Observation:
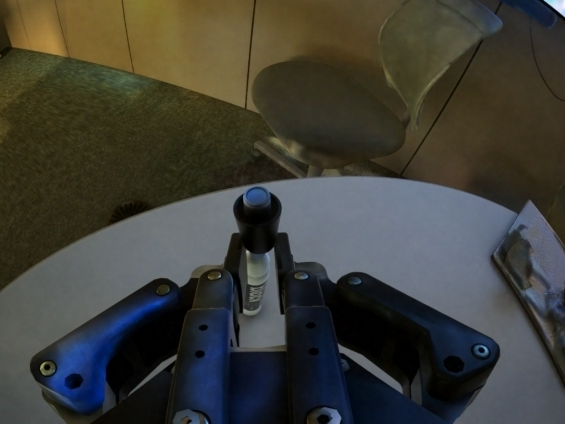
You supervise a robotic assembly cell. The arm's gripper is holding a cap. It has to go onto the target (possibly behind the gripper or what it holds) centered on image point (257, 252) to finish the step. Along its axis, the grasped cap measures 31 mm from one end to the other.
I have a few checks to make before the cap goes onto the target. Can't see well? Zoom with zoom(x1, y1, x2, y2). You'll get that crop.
zoom(200, 180, 310, 290)
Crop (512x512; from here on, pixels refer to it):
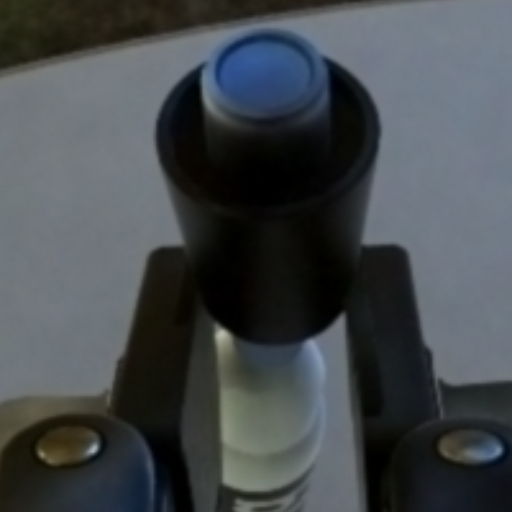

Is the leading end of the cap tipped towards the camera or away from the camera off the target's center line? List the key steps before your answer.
If it were straight, the cap would be seen about 28° from end-on
It's seen about 33° from end-on
Its tail end leans 33 - 28 = 5° away from the camera, so its leading end points towards the camera
=> towards

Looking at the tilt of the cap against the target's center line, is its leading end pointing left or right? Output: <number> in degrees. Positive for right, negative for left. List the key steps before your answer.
Leading end at [276, 281]
30 mm back along its center line: [264, 75]
If it were straight, that would be at [302, 105]
The difference has a component of 41.8 px left
At about 12.57 px/mm, that's 41.8 / 12.57 = 3.3 mm
Its tail end leans asin(3.3 / 30) = 6° that way, so its leading end points right
=> 6

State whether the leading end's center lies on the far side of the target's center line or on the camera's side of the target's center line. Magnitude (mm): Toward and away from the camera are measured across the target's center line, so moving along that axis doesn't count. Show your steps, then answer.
Leading end at [276, 281], target at [268, 335]
Gap along the axis ≈ 16.9 mm
Pushed straight on, it lands at [265, 352]
Its miss has a component of 16.8 px towards the camera
Scale that way ≈ 8.3 px/mm
Offset = 16.8 / 8.3 = 2.0 mm
=> camera's side, 2.0 mm

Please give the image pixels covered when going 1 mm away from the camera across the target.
8.2

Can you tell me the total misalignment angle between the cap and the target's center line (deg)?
8°
